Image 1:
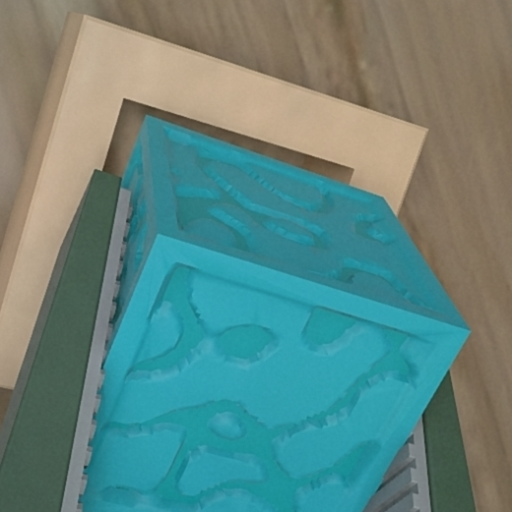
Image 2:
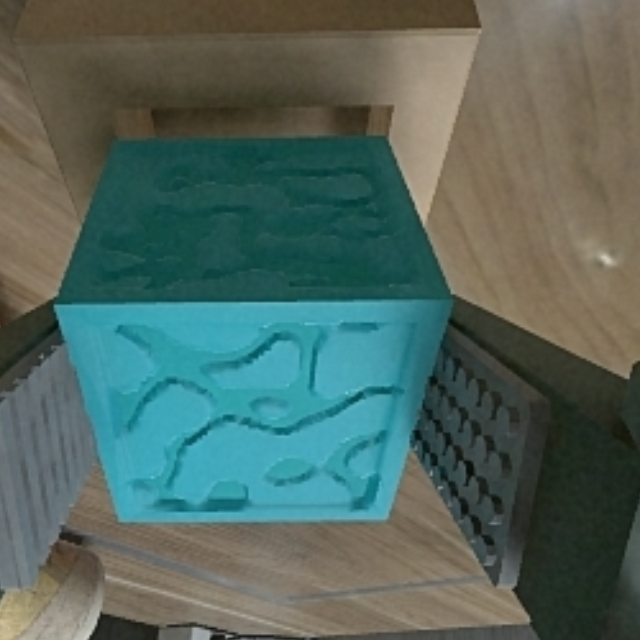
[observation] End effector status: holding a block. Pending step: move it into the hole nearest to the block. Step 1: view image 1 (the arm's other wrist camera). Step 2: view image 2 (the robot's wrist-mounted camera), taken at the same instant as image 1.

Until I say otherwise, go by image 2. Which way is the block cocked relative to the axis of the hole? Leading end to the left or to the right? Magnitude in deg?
3° left

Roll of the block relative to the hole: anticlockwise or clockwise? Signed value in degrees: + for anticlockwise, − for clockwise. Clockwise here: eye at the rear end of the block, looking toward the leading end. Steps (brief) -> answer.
Across its leading end, its midline runs from (133, 258) to (367, 255)
Matched to the hole, that would run from (134, 261) to (367, 252)
So it's rolled about 2° clockwise
So: -2

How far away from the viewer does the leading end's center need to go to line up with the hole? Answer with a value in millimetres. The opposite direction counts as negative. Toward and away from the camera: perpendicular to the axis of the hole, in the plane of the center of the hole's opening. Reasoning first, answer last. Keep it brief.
Image 2: leading end at (250, 256), hole at (253, 218)
Image 1: leading end at (220, 266), hole at (206, 252)
Let g be the gap along the axis, d the offset away from image 2's camera, and s the offset to the right in image 2
s ≈ -0.2 mm
In image 2 it looks 7.9 mm out along the axis: 0.67 g + 0.74 d = 7.9
In image 1 it looks 0.4 mm across the axis (right is positive): 0.88 d - 0.47 s = 0.4
Solving: g = 11.4 mm, d = 0.3 mm
So: -0.3

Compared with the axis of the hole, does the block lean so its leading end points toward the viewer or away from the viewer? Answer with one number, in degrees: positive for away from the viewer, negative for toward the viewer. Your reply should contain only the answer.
14
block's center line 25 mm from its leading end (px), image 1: (235, 332)
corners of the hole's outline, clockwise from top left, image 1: (123, 97), (354, 168), (278, 387), (51, 340)
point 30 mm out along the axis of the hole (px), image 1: (244, 295)
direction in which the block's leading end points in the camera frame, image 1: [-0.12, -0.45, 0.88]
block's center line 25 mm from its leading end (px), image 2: (251, 331)
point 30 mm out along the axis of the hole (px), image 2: (246, 325)
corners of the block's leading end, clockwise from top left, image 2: (113, 139), (386, 135), (352, 344), (148, 347)
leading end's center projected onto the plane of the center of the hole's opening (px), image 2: (252, 219)
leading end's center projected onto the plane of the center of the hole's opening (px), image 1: (207, 251)
